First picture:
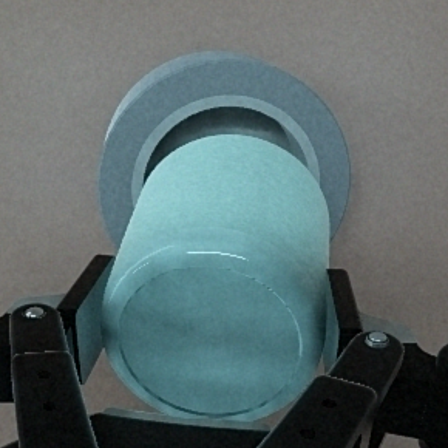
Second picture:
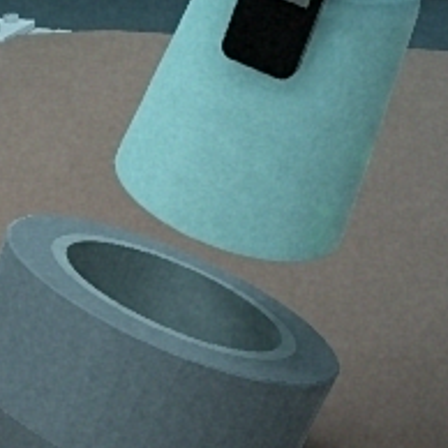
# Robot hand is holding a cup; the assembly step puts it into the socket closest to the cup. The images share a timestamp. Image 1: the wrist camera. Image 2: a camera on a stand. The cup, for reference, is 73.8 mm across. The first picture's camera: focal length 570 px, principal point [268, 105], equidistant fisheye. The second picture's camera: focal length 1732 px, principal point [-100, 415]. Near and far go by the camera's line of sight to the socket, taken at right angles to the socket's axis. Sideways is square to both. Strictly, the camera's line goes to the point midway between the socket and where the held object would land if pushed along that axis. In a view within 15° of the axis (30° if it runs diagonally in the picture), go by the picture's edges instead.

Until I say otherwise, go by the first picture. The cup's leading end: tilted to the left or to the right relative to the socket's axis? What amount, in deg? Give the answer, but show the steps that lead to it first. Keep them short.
Leading end at [231, 229]
50 mm back along its center line: [219, 291]
If it were straight, that would be at [257, 292]
The difference has a component of 34.0 px to the left
At about 3.34 px/mm, that's 34.0 / 3.34 = 10.2 mm
Its back end leans asin(10.2 / 50) = 12° that way, so its leading end points to the right
Answer: Right, 12 deg

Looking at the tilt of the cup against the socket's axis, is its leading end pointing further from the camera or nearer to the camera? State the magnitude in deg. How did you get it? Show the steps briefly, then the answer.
Leading end at [231, 229]
50 mm back along its center line: [219, 291]
If it were straight, that would be at [257, 292]
The difference has a component of 13.3 px nearer to the camera
At about 2.87 px/mm, that's 13.3 / 2.87 = 4.6 mm
Its back end leans asin(4.6 / 50) = 5° that way, so its leading end points further from the camera
Answer: Further, 5 deg

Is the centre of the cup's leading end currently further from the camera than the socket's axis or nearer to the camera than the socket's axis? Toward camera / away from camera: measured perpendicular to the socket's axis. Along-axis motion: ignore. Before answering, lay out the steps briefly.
The first picture: leading end at [231, 229], socket at [227, 189]
The second picture: leading end at [228, 195], socket at [173, 294]
Let g be the gap along the axis, d the offset away from the first picture's camera, and s the offset to the right in the first picture
s ≈ -4.7 mm
In the first picture it looks 14.3 mm out along the axis: 0.35 g + 0.94 d + 0.03 s = 14.3
In the second picture it looks 34.5 mm out along the axis: 0.96 g + 0.06 d + 0.26 s = 34.5
Solving: g = 37.1 mm, d = 1.5 mm
Answer: Further

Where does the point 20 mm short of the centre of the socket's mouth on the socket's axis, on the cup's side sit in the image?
[235, 205]

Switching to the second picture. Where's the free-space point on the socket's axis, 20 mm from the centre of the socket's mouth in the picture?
[199, 238]

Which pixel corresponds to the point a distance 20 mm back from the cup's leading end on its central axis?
[252, 138]

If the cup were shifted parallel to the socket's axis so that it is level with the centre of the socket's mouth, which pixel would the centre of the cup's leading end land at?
[180, 300]

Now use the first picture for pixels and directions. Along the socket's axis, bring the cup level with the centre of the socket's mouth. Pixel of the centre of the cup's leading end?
[219, 196]

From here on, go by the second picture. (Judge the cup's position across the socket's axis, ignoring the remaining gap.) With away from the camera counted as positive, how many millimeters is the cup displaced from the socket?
-4.2 mm

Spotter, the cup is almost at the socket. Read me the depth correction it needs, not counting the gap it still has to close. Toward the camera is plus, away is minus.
-4.2 mm

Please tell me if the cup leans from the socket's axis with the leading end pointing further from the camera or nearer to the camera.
Further

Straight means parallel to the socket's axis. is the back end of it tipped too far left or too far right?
left

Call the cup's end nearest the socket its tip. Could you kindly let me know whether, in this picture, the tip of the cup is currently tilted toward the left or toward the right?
The tip is tilted toward the right.
